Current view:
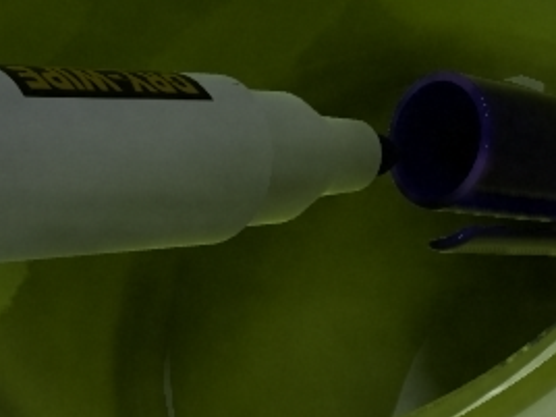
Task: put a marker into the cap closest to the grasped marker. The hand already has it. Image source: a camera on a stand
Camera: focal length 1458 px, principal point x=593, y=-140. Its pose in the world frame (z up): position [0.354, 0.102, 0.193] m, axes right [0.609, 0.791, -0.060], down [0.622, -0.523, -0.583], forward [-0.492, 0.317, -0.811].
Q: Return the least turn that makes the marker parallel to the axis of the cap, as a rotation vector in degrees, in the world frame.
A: [0, -8, -5]
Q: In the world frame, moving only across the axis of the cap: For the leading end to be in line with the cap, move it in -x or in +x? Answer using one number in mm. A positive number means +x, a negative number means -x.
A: -3.0
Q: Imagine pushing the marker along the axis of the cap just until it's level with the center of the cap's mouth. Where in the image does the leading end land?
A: x=445, y=161
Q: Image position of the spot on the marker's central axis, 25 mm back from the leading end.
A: x=235, y=157
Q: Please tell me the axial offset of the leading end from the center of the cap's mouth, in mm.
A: 7.9
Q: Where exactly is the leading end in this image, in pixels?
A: x=396, y=154
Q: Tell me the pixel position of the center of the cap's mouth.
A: x=435, y=138
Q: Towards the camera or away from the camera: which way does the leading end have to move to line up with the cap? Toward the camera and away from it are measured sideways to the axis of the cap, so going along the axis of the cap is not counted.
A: Away
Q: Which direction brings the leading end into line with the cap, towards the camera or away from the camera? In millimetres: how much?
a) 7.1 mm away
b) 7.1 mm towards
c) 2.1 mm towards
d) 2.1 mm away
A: d
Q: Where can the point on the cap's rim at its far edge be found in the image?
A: x=393, y=132
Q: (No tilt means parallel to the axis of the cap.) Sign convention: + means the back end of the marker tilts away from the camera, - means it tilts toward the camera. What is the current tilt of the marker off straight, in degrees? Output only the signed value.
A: -8
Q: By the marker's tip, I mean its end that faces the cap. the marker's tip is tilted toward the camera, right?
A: no
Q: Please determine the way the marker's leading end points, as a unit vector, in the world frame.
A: [-0.03, 0.57, -0.82]
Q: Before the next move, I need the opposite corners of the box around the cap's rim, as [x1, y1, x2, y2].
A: [392, 80, 480, 198]
